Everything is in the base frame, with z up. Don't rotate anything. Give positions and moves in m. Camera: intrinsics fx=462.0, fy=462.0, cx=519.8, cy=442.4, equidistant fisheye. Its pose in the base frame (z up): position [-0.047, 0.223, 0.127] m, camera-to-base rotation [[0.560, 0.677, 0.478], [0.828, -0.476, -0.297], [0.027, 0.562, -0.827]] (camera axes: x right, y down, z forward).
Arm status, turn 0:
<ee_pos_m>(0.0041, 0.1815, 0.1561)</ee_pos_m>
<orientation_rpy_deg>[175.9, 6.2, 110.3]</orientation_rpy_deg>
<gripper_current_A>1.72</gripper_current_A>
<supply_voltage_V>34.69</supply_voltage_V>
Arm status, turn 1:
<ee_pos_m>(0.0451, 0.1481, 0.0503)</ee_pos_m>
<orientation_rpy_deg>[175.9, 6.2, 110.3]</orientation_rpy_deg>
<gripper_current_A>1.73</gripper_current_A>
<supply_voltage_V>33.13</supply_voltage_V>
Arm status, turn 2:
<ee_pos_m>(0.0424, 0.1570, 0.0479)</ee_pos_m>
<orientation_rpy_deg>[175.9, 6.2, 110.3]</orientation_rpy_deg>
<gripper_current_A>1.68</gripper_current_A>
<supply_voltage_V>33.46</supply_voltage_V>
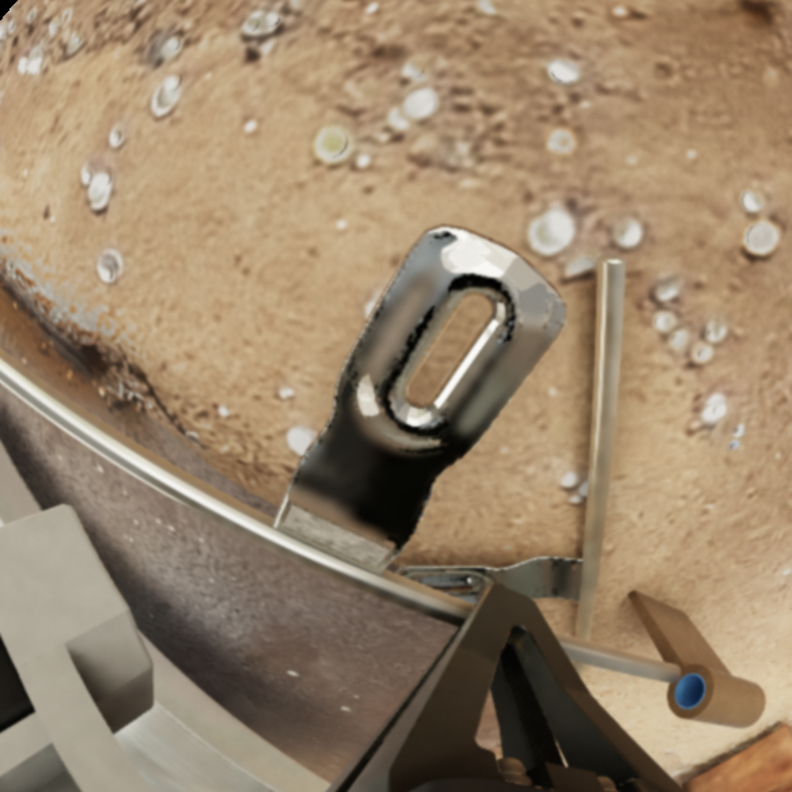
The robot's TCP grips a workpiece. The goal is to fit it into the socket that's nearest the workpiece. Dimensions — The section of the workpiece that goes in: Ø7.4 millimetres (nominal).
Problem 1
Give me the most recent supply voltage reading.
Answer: 33.46 V
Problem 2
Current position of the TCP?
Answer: (0.0424, 0.1570, 0.0479)
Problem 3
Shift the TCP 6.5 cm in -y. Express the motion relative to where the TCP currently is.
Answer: (0.0000, -0.0650, 0.0000)
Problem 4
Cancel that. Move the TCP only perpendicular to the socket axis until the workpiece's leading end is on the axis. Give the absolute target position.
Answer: (0.0421, 0.1578, 0.0546)
